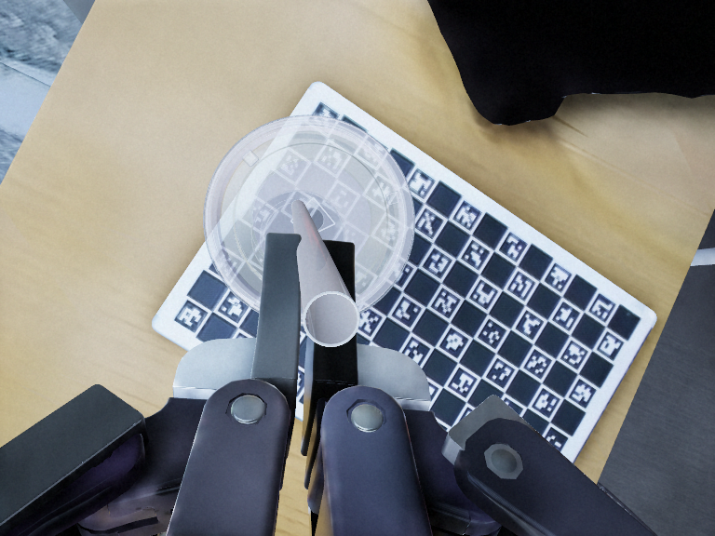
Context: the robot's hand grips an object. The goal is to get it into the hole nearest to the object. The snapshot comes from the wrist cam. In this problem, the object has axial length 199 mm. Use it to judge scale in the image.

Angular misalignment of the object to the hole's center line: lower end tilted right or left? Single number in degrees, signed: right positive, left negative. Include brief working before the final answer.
Lower end at (298, 206)
50 mm back along its center line: (300, 215)
If it were straight, that would be at (302, 190)
The difference has a component of 1.4 px left
At about 2.9 px/mm, that's 1.4 / 2.9 = 0.5 mm
Its back end leans asin(0.5 / 50) = 1° that way, so its lower end points right
Answer: +1

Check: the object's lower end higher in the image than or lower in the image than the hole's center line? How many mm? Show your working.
Lower end at (298, 206), hole at (314, 217)
Gap along the axis ≈ 28.0 mm
Pushed straight in, it lands at (296, 213)
Its miss has a component of 3.9 px up in the image
Scale that way ≈ 2.1 px/mm
Offset = 3.9 / 2.1 = 1.9 mm
Answer: Higher, 1.9 mm

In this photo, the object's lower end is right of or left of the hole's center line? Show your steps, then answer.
Lower end at (298, 206), hole at (314, 217)
Gap along the axis ≈ 28.0 mm
Pushed straight in, it lands at (296, 213)
Its miss has a component of 17.8 px left
Scale that way ≈ 2.11 px/mm
Offset = 17.8 / 2.11 = 8.4 mm
Answer: Left

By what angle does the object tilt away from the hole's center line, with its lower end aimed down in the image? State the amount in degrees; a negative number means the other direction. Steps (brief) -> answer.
Lower end at (298, 206)
50 mm back along its center line: (300, 215)
If it were straight, that would be at (302, 190)
The difference has a component of 24.5 px down in the image
At about 2.88 px/mm, that's 24.5 / 2.88 = 8.5 mm
Its back end leans asin(8.5 / 50) = 10° that way, so its lower end points up in the image
Answer: -10
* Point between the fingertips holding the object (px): (306, 274)
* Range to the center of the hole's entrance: 28.9 cm
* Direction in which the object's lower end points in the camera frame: [-0.11, -0.16, 0.98]
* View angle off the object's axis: 4 degrees
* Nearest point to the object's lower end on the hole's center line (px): (318, 211)
